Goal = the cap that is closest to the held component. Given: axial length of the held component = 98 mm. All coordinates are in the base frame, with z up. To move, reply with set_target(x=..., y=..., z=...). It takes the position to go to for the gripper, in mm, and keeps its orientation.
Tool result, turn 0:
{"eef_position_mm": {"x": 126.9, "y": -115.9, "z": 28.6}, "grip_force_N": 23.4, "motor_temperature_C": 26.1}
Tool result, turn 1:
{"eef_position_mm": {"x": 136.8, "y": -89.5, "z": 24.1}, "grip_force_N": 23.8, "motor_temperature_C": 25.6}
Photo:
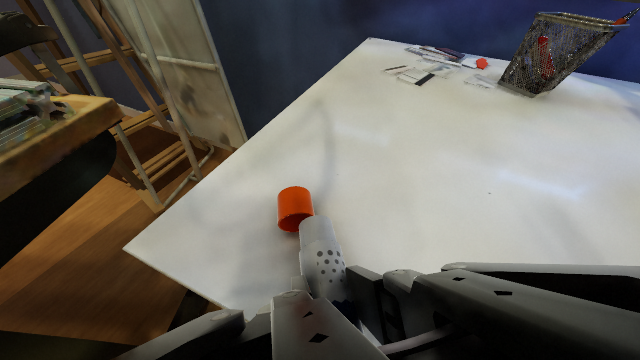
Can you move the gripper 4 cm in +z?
set_target(x=136.8, y=-89.5, z=64.1)
